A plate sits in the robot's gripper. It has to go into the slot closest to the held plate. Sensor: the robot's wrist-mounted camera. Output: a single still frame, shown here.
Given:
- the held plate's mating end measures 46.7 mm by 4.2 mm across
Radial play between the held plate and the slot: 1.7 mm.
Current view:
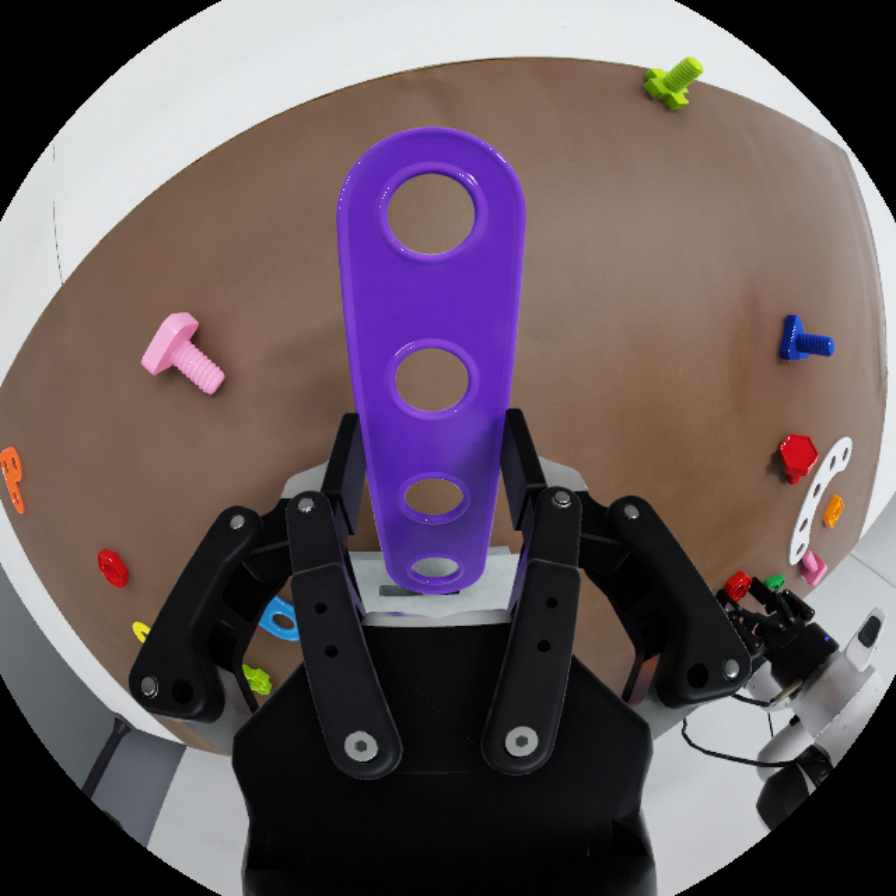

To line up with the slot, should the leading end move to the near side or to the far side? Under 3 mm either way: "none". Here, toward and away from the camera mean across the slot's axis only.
far side
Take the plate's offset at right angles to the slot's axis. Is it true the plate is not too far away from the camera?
Yes
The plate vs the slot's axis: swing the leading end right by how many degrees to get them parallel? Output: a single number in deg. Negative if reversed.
2
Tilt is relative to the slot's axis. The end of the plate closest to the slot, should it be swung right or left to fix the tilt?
It should be swung right.
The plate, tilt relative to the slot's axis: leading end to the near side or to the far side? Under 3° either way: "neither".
near side
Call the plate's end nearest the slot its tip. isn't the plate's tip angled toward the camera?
yes
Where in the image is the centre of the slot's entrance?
[419, 590]
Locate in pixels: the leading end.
[435, 592]
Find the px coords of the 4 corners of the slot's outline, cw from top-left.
[379, 585], [459, 583], [460, 594], [378, 596]
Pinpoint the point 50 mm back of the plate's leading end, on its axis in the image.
[434, 539]
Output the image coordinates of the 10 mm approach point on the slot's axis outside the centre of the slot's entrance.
[417, 583]
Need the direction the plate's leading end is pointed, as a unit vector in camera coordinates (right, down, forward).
[-0.02, 0.80, 0.60]
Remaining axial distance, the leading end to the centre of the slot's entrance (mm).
11.3 mm
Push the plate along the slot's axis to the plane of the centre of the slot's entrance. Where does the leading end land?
[436, 599]
